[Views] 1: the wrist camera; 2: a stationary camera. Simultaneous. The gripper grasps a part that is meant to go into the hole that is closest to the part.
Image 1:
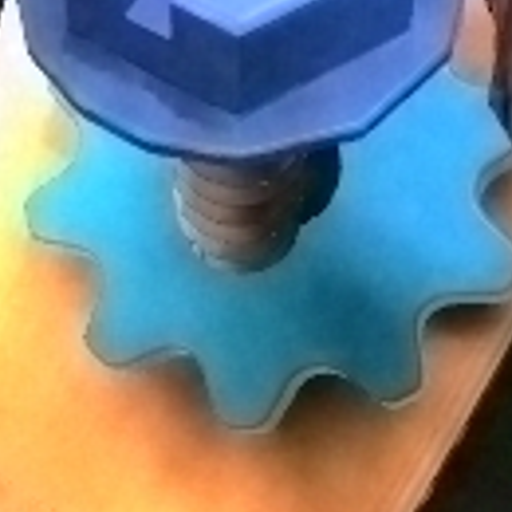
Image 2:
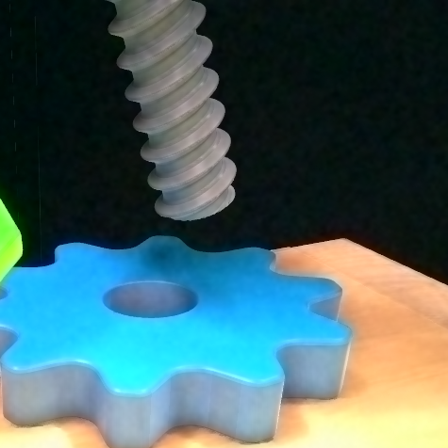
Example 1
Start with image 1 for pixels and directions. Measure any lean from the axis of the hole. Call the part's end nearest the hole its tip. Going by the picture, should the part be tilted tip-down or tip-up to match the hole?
tip-up
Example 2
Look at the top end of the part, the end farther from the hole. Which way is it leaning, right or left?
Right
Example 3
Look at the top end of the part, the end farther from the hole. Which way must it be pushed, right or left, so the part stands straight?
Left
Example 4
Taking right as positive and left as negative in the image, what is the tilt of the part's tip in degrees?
-9°
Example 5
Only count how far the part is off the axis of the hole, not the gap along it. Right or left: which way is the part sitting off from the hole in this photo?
left
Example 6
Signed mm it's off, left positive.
1.8 mm
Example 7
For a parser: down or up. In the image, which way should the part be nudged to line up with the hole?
up
